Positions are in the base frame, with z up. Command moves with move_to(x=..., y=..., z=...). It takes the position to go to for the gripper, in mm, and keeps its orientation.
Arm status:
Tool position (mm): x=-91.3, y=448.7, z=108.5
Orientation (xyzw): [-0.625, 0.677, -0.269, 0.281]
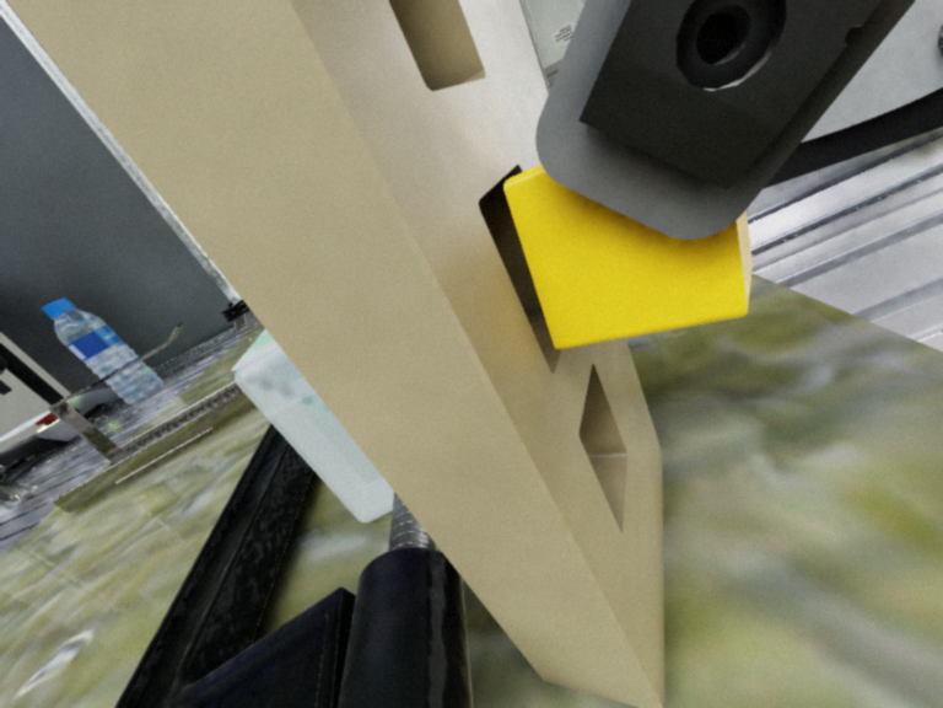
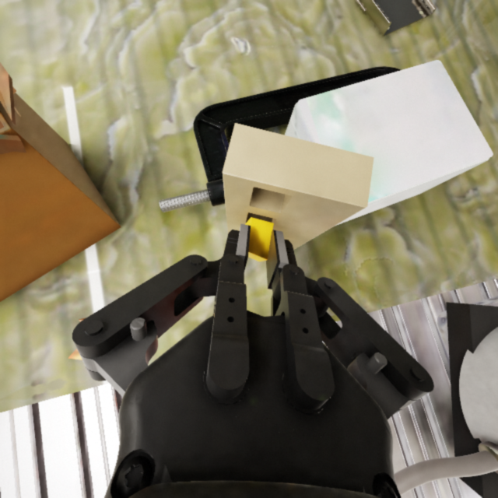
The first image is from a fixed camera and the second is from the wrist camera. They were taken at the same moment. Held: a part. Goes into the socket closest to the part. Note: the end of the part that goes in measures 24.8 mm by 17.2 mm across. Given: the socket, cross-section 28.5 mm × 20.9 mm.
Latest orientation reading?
[-0.625, 0.677, -0.269, 0.281]

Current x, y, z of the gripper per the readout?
x=-91.3, y=448.7, z=108.5
